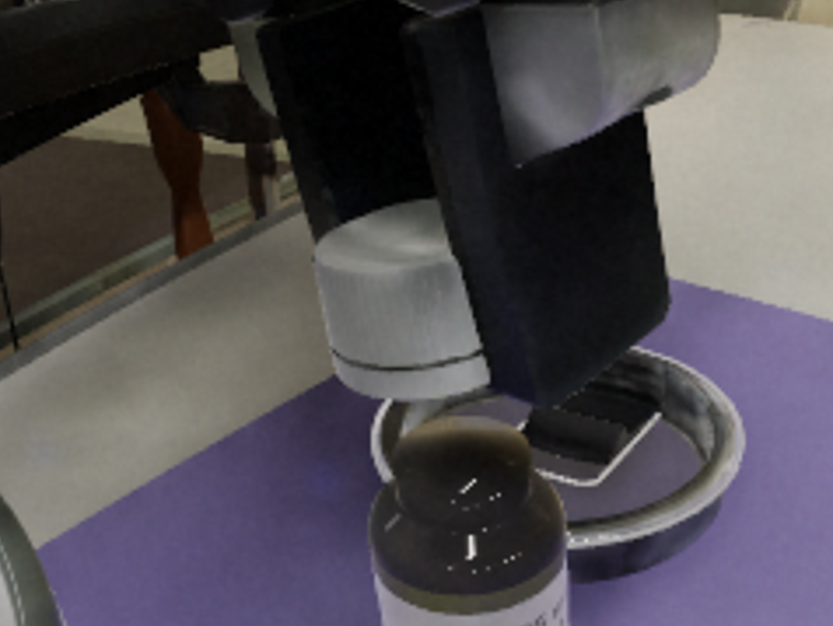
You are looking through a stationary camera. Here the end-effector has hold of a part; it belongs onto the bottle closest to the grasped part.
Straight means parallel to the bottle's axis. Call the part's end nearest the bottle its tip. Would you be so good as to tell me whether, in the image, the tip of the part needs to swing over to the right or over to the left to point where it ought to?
It needs to swing 6° over to the left.
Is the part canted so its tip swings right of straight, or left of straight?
Right
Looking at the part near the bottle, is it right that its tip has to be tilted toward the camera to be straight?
No
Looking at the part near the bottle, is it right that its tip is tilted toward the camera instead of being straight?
Yes
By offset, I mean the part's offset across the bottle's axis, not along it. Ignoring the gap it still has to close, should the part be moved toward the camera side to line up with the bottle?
No
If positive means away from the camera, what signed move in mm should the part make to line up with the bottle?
+2.6 mm
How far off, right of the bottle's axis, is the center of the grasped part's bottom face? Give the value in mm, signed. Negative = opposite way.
-1.8
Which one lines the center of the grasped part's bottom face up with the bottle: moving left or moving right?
Right
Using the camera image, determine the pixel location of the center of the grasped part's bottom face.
(437, 350)
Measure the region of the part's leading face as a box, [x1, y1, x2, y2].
[336, 306, 539, 402]
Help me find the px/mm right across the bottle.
8.7
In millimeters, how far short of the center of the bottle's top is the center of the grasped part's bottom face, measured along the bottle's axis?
14.7 mm
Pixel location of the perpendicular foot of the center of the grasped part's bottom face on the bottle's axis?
(453, 337)
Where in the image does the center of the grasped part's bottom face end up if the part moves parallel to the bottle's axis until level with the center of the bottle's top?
(446, 466)
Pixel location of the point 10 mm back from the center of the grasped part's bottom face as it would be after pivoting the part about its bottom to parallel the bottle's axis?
(432, 261)
